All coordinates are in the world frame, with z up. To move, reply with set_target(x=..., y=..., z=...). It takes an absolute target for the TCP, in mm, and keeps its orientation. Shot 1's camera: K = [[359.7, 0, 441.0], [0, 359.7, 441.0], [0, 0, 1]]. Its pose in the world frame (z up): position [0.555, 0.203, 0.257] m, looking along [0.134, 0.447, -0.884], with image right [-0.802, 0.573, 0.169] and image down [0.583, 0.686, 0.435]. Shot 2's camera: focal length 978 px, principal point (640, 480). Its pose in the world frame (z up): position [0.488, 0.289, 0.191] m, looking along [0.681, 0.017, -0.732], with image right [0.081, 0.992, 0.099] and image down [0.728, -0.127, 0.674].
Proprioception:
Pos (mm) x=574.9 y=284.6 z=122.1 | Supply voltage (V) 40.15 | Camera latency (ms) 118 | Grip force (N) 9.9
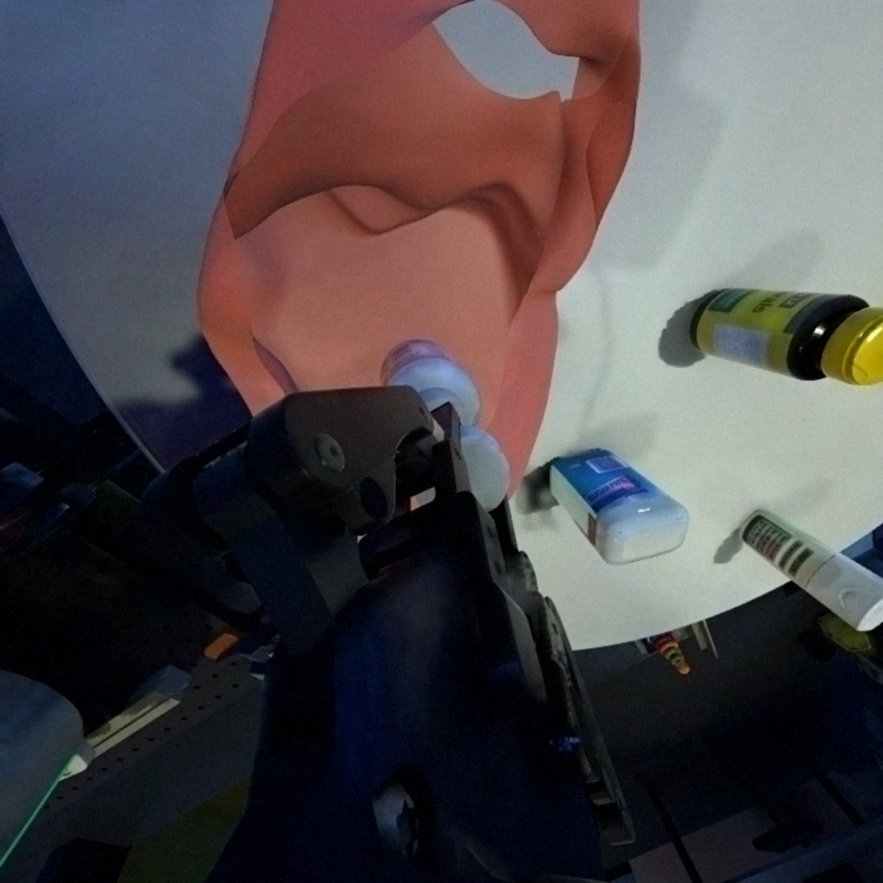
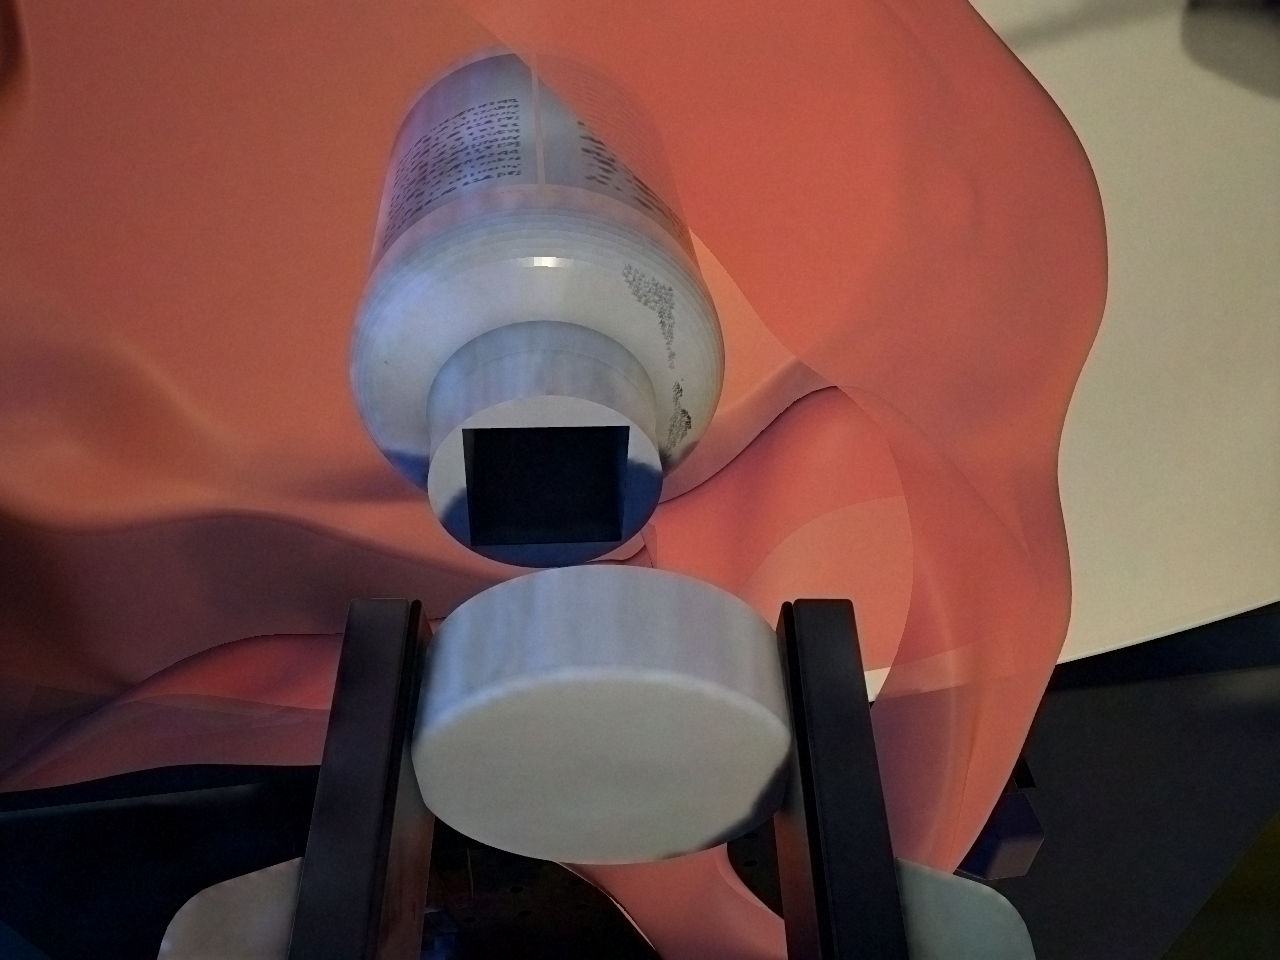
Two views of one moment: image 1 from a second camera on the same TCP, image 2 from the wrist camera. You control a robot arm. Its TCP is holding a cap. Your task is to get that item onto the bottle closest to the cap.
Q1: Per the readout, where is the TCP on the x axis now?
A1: 574.9

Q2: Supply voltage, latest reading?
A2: 40.15 V

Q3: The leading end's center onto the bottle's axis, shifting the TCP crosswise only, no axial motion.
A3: set_target(x=574.3, y=279.0, z=122.1)
